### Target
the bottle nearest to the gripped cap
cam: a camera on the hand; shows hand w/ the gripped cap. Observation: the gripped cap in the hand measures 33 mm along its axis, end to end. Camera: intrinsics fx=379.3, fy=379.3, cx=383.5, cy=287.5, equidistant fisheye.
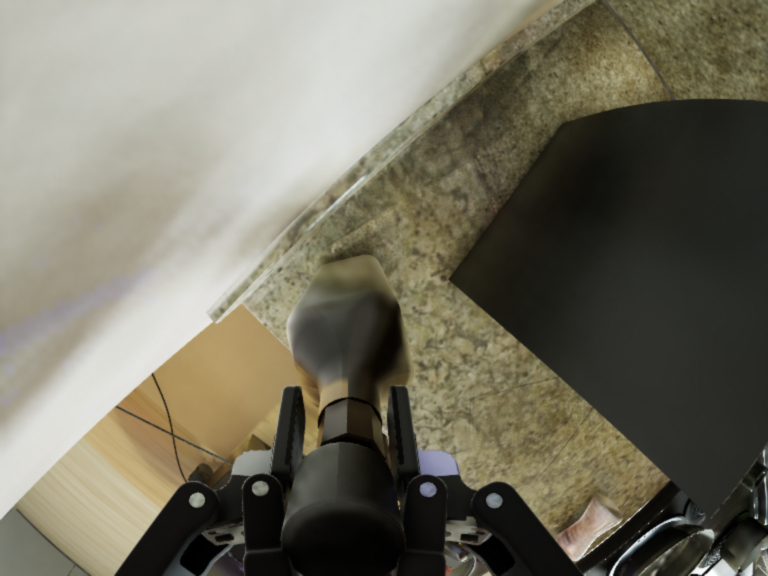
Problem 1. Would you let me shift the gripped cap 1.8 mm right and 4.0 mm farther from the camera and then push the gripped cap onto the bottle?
Not yet. Tilt the gripped cap's rear end 8° farther from the camera, pivoting on its leading end. Then make that move, and guide it straight on.
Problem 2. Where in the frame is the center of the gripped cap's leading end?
[343, 482]
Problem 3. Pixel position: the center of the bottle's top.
[349, 461]
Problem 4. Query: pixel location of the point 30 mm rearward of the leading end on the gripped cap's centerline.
[343, 543]
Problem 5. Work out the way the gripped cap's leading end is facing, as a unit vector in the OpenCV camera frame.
[-0.09, -0.06, 0.99]
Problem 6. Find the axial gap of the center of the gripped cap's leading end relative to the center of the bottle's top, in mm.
16.4 mm
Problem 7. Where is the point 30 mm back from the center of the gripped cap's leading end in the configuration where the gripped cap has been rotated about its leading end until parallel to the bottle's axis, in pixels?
[342, 553]
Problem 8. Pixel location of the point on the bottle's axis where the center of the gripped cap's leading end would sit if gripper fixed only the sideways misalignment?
[349, 491]
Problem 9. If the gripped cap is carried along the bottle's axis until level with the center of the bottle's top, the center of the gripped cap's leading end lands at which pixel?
[344, 452]
